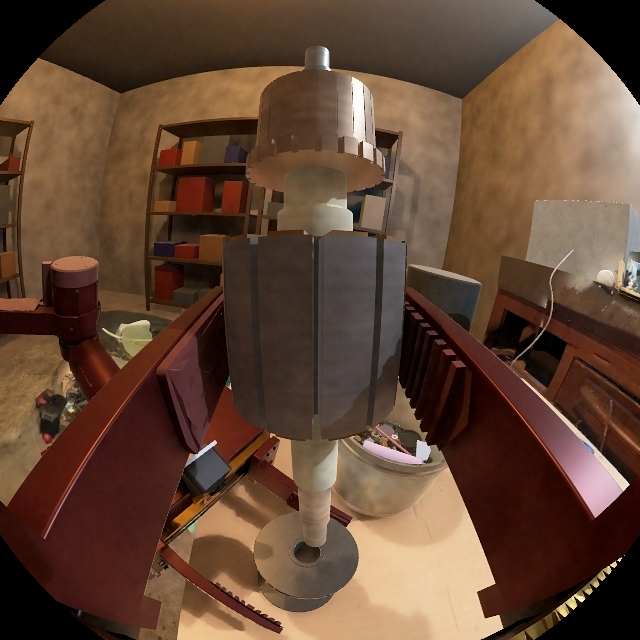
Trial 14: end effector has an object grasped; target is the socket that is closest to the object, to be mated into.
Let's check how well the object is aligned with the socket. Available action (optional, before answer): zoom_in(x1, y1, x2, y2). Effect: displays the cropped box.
zoom_in(270, 480, 370, 580)
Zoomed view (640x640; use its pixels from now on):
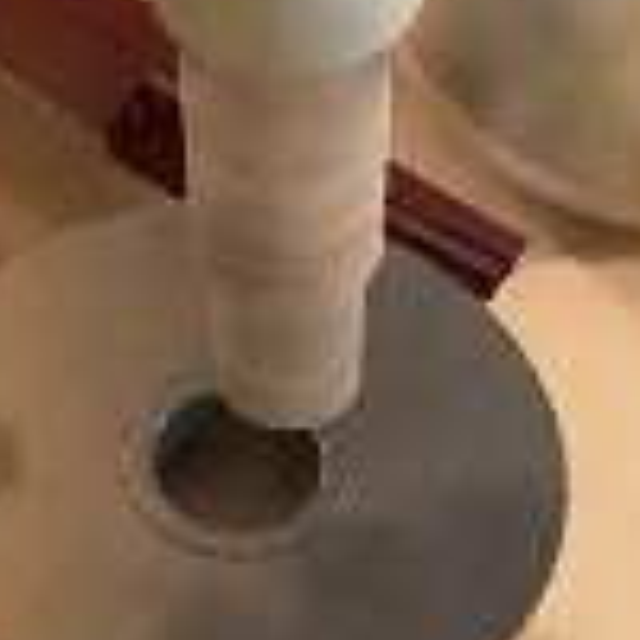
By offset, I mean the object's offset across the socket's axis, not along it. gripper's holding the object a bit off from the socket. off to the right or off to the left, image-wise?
to the right
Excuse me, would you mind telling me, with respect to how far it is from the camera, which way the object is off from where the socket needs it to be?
Too near the camera
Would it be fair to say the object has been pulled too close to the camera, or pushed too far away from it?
pulled
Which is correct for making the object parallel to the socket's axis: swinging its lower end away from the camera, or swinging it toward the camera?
Away
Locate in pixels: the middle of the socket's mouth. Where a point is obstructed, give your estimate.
(237, 460)
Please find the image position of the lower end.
(288, 380)
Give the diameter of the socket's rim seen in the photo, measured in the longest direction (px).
169 px
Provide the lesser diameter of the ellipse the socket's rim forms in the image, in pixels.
139 px
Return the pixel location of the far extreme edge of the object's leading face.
(306, 328)
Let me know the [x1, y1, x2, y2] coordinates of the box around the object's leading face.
[217, 327, 359, 436]
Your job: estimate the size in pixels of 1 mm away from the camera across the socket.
10.2
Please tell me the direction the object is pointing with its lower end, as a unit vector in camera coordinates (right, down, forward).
[-0.01, 0.98, 0.21]
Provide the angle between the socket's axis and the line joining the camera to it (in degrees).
21°
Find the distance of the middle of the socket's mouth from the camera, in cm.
15.6 cm
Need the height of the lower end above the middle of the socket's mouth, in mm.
24.0 mm
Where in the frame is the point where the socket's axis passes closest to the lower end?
(271, 355)
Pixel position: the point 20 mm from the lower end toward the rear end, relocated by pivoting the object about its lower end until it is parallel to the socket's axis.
(328, 265)
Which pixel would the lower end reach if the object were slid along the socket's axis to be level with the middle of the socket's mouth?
(251, 482)
